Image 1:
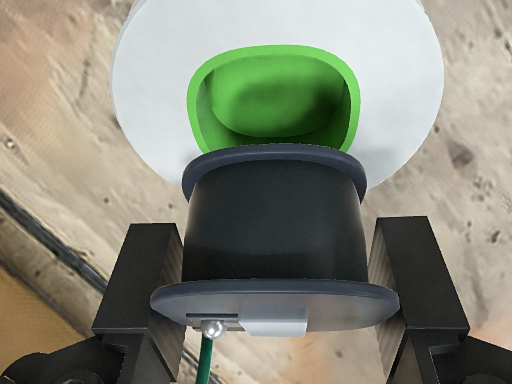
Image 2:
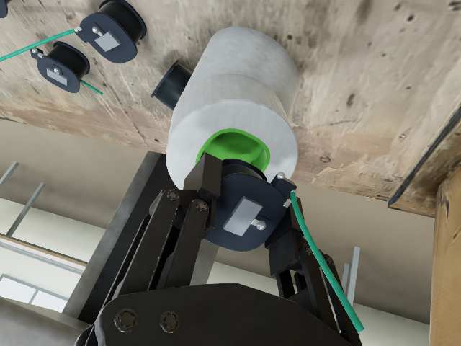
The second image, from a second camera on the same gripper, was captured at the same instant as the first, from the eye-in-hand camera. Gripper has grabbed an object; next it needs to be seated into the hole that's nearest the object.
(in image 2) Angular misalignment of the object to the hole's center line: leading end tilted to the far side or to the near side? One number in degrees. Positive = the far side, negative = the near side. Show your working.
If it were straight, the object would be seen about 40° from end-on
It's seen about 31° from end-on
Its rear end leans 40 - 31 = 9° to the near side, so its leading end points to the far side
Answer: 9

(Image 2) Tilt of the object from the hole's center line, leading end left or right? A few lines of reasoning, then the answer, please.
Leading end at (232, 190)
50 mm back along its center line: (260, 263)
If it were straight, that would be at (242, 282)
The difference has a component of 19.3 px right
At about 2.94 px/mm, that's 19.3 / 2.94 = 6.6 mm
Its rear end leans asin(6.6 / 50) = 8° that way, so its leading end points left
Answer: left

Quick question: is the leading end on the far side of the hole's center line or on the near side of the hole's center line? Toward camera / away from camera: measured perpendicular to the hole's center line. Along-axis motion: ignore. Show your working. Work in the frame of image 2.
Image 2: leading end at (232, 190), hole at (232, 161)
Image 1: leading end at (273, 191), hole at (273, 122)
Let g be the gap along the axis, d the offset away from image 2's camera, and s the offset to the right in image 2
s ≈ -1.8 mm
In image 2 it looks 13.5 mm out along the axis: 0.57 g + 0.82 d + 0.01 s = 13.5
In image 1 it looks 12.1 mm out along the axis: 0.66 g - 0.56 d + 0.5 s = 12.1
Solving: g = 21.2 mm, d = 1.8 mm
Answer: far side

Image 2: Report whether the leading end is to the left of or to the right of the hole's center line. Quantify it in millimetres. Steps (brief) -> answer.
Leading end at (232, 190), hole at (232, 161)
Gap along the axis ≈ 21.2 mm
Pushed straight in, it lands at (229, 164)
Its miss has a component of 3.4 px left
Scale that way ≈ 1.91 px/mm
Offset = 3.4 / 1.91 = 1.8 mm
Answer: 1.8 mm left
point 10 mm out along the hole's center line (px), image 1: (272, 155)
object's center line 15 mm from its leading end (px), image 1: (274, 275)
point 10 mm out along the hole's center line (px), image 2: (234, 172)
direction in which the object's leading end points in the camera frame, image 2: [-0.18, -0.44, 0.88]
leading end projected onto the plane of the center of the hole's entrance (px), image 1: (274, 113)
